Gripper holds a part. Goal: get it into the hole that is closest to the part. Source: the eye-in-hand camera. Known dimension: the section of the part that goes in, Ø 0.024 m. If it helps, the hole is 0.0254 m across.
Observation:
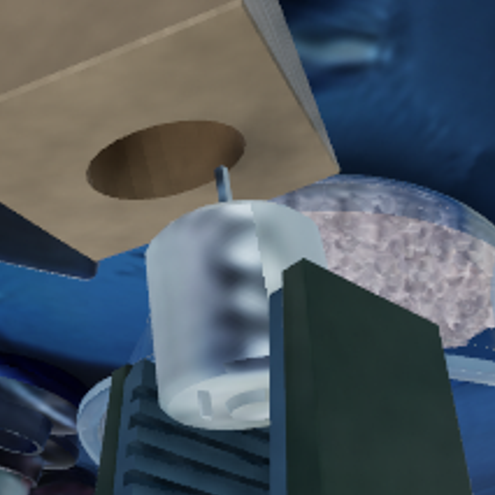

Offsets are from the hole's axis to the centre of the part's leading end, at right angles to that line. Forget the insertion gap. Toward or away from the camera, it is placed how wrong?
Too much toward the camera
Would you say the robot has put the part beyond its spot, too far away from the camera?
No
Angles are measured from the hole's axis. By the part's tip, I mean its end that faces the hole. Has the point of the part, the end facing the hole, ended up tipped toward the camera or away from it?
Away from it
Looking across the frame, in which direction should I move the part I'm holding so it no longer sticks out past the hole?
To the left.
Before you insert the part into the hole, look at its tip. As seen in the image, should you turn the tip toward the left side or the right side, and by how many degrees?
The left side, 6 degrees
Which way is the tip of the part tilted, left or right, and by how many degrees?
Right, 6 degrees
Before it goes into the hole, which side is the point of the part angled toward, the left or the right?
It's angled toward the right.
